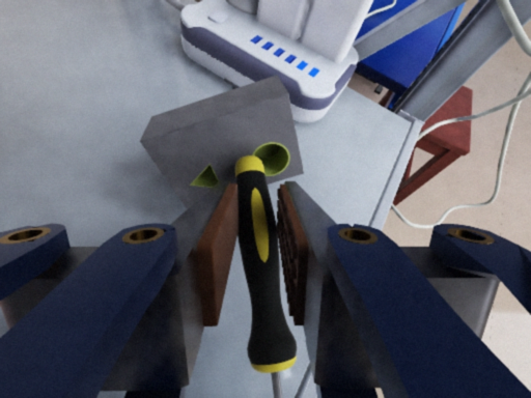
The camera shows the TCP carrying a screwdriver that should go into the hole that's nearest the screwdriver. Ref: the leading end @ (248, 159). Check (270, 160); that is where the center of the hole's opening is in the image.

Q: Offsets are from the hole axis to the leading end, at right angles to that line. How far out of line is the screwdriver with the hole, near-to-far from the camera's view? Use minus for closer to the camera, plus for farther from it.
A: -4 mm

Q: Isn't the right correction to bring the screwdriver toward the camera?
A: No

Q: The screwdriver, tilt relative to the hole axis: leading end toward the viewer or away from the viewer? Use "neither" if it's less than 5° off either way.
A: toward

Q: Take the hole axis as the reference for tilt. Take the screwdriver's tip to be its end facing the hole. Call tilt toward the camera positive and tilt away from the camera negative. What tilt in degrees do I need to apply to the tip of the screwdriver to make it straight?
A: -28°

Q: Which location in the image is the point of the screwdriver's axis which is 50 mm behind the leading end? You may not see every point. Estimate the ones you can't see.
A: (261, 267)

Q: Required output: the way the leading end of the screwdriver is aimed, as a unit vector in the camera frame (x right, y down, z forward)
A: [-0.13, -0.93, 0.35]

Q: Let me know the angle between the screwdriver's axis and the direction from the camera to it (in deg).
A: 60°

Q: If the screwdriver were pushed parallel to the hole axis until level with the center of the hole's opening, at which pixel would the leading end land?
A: (247, 157)
